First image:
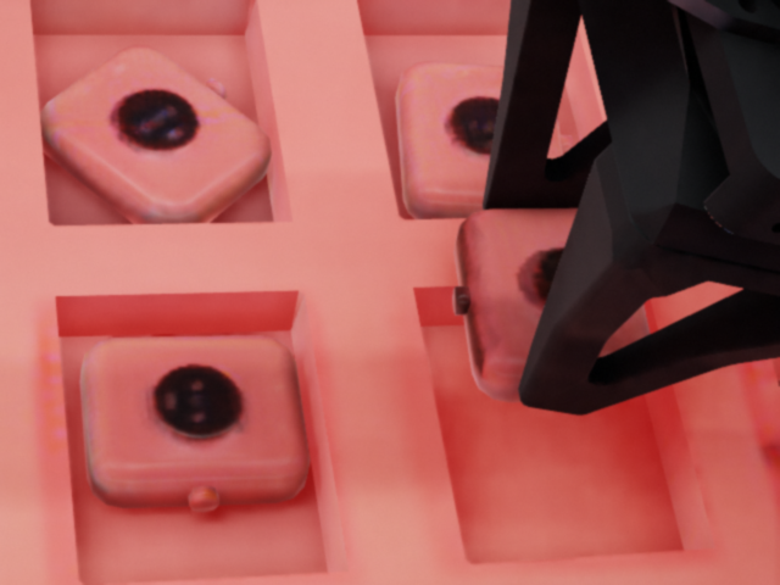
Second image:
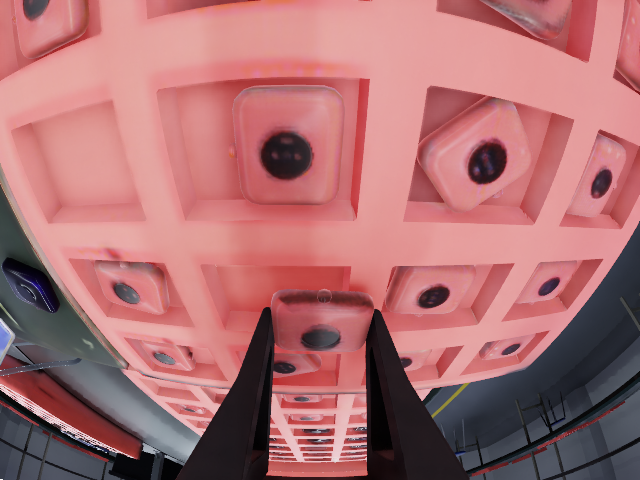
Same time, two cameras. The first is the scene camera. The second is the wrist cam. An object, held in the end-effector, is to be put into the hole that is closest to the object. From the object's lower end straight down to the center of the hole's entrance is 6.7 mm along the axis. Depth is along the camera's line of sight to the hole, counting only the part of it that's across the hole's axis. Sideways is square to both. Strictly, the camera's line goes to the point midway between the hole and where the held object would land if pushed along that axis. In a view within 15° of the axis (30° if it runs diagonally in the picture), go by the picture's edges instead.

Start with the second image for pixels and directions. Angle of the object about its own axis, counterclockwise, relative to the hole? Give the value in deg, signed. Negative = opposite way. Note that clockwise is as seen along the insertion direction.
-3

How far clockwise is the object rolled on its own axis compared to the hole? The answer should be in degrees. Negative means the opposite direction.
+3

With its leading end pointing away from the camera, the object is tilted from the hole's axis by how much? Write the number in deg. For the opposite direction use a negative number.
+3

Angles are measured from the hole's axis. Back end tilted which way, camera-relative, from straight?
Toward the camera.
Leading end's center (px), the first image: (549, 313)
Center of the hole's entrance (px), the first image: (560, 415)
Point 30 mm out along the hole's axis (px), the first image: (600, 325)
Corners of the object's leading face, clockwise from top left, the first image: (448, 229), (618, 226), (654, 402), (475, 407)
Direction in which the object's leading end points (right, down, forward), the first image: [-0.12, 0.57, 0.81]
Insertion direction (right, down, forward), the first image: [-0.18, 0.58, 0.80]
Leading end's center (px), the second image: (320, 316)
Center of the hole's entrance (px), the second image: (278, 303)
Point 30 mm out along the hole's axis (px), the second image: (273, 363)
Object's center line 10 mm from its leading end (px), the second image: (321, 334)
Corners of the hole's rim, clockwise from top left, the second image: (199, 263), (352, 265), (343, 333), (223, 330)
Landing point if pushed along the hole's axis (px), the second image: (320, 303)
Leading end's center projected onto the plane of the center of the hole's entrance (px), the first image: (541, 333)
